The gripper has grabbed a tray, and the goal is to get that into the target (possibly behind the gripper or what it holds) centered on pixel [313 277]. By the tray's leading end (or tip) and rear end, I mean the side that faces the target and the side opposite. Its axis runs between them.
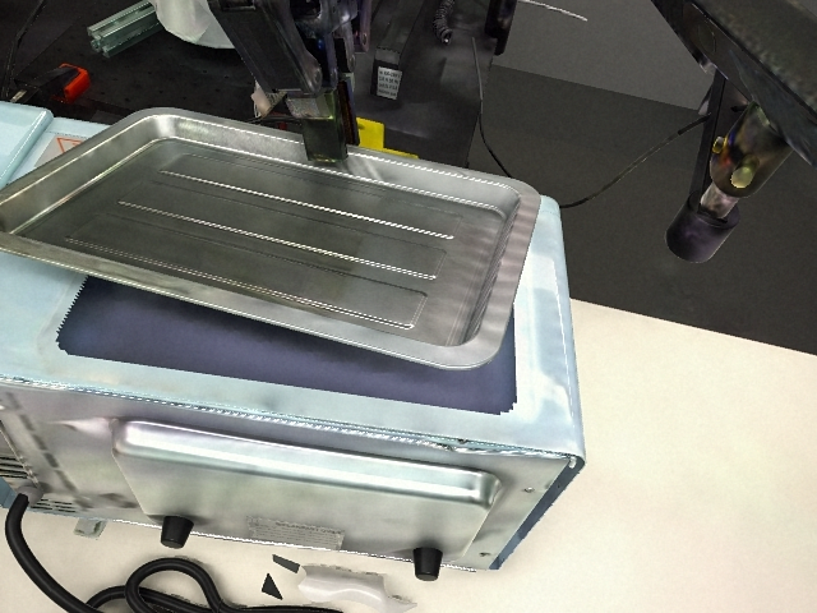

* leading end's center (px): (277, 227)
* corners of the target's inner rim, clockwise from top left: (148, 161), (510, 219), (517, 421), (48, 355)
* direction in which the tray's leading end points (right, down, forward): [-0.08, 0.78, 0.62]
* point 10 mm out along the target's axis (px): (313, 264)
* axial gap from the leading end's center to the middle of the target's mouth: 39 mm
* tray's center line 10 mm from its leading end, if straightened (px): (277, 211)
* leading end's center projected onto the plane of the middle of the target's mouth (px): (279, 280)
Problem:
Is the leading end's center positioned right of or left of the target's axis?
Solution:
left
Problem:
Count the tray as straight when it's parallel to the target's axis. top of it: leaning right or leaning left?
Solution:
left
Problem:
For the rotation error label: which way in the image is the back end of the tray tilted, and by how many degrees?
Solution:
Left, 2°
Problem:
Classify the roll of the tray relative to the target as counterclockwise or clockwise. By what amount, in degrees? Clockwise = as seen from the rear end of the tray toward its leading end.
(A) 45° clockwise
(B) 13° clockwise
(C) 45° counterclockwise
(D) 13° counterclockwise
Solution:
B
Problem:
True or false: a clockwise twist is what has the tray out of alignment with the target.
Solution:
True
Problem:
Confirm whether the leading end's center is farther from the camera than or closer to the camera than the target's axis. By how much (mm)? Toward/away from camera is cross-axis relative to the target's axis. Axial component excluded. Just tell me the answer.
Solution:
2 mm closer
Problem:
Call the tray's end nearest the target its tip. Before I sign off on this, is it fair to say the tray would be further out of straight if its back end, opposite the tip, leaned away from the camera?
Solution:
Yes
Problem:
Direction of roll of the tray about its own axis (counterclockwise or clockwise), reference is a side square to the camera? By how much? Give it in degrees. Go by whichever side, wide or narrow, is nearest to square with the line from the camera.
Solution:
27° clockwise
